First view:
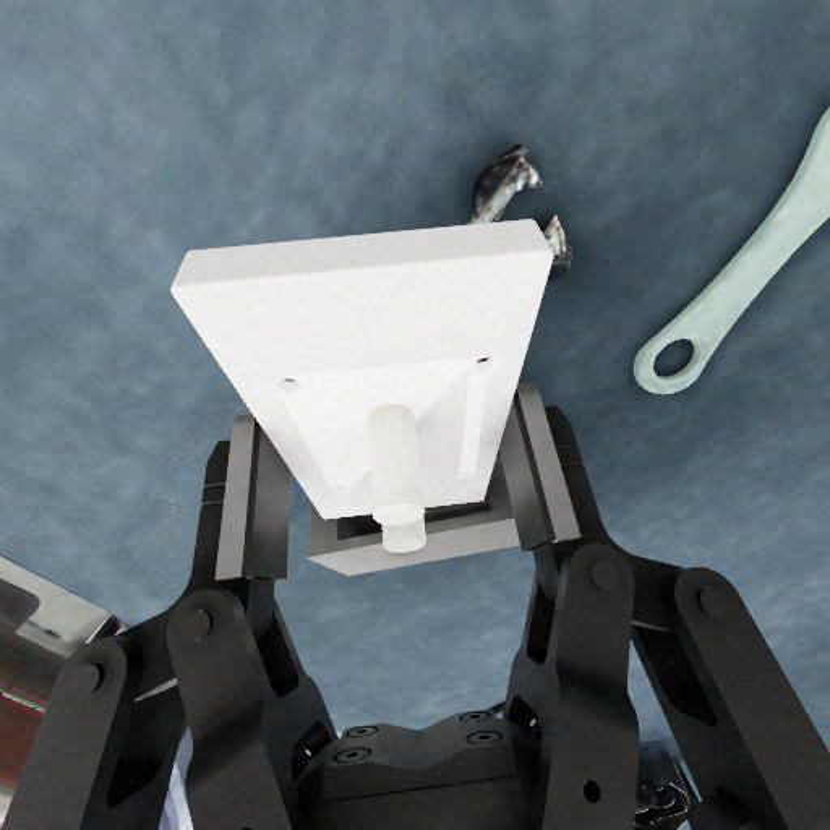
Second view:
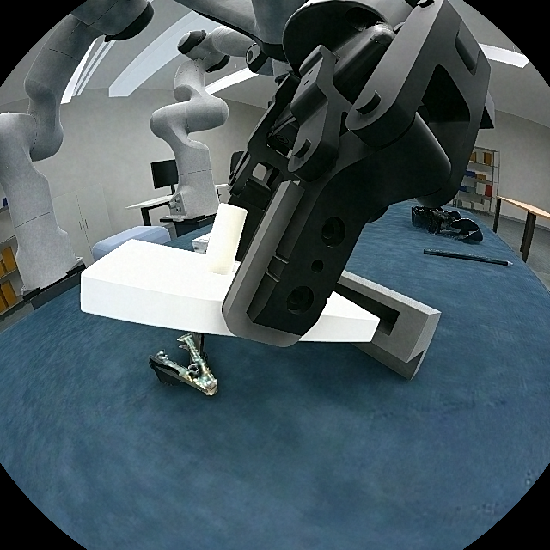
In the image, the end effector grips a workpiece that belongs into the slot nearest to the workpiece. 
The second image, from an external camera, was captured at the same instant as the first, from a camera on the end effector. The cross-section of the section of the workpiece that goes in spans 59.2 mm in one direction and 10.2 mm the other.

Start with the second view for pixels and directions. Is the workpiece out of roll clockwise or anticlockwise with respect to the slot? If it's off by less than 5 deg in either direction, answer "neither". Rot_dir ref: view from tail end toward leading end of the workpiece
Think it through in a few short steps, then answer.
Across its leading end, its midline runs from (331, 312) to (338, 293)
Matched to the slot, that would run from (331, 312) to (338, 293)
So it's rolled about 0°
Answer: neither
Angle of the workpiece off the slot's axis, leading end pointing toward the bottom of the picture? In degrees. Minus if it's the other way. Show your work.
Leading end at (334, 303)
50 mm back along its center line: (236, 287)
If it were straight, that would be at (248, 299)
The difference has a component of 10.8 px toward the top of the picture
At about 2.75 px/mm, that's 10.8 / 2.75 = 3.9 mm
Its tail end leans asin(3.9 / 50) = 4° that way, so its leading end points toward the bottom of the picture
Answer: 4
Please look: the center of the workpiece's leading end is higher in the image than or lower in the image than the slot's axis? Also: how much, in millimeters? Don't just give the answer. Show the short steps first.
Leading end at (334, 303), slot at (344, 298)
Gap along the axis ≈ 7.5 mm
Pushed straight in, it lands at (343, 303)
Its miss has a component of 5.3 px toward the bottom of the picture
Scale that way ≈ 1.94 px/mm
Offset = 5.3 / 1.94 = 2.7 mm
Answer: 2.7 mm lower
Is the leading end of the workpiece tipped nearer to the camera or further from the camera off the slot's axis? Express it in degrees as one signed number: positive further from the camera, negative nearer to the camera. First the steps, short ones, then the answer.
If it were straight, the workpiece would be seen about 35° from end-on
It's seen about 49° from end-on
Its tail end leans 49 - 35 = 14° further from the camera, so its leading end points nearer to the camera
Answer: -14
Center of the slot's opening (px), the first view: (410, 510)
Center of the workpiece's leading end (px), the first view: (402, 497)
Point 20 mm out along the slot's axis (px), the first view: (393, 492)
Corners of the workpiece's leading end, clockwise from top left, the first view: (324, 493), (478, 476), (484, 501), (323, 519)
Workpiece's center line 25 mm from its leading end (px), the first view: (398, 466)
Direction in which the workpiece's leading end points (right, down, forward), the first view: [0.04, 0.58, 0.81]
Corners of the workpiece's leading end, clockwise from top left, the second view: (308, 276), (381, 319), (371, 342), (303, 292)
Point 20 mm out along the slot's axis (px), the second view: (320, 296)
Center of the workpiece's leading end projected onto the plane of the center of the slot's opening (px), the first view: (408, 504)
